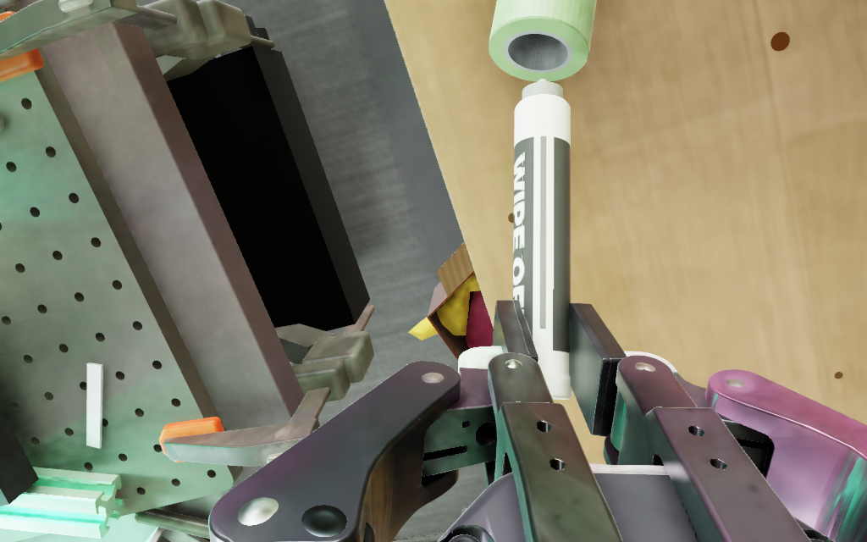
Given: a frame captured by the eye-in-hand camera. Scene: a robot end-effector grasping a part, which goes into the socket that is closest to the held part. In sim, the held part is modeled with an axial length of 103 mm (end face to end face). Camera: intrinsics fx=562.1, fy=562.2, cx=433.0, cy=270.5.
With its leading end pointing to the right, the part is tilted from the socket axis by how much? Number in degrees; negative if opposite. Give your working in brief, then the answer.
Leading end at (542, 79)
50 mm back along its center line: (541, 227)
If it were straight, that would be at (519, 221)
The difference has a component of 23.4 px to the right
At about 3.28 px/mm, that's 23.4 / 3.28 = 7.1 mm
Its back end leans asin(7.1 / 50) = 8° that way, so its leading end points to the left
Final answer: -8

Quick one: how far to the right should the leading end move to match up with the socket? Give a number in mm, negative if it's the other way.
-3.0

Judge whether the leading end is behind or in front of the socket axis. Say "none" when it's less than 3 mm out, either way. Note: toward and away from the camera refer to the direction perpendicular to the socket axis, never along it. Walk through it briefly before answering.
Leading end at (542, 79), socket at (537, 52)
Gap along the axis ≈ 13.8 mm
Pushed straight in, it lands at (548, 43)
Its miss has a component of 10.5 px toward the viewer
Scale that way ≈ 1.92 px/mm
Offset = 10.5 / 1.92 = 5.5 mm
Final answer: in front

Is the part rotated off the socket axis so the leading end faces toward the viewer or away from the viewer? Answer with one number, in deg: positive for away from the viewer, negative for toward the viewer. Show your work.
If it were straight, the part would be seen about 56° from end-on
It's seen about 61° from end-on
Its back end leans 61 - 56 = 5° away from the viewer, so its leading end points toward the viewer
Final answer: -5
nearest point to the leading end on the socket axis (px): (531, 87)
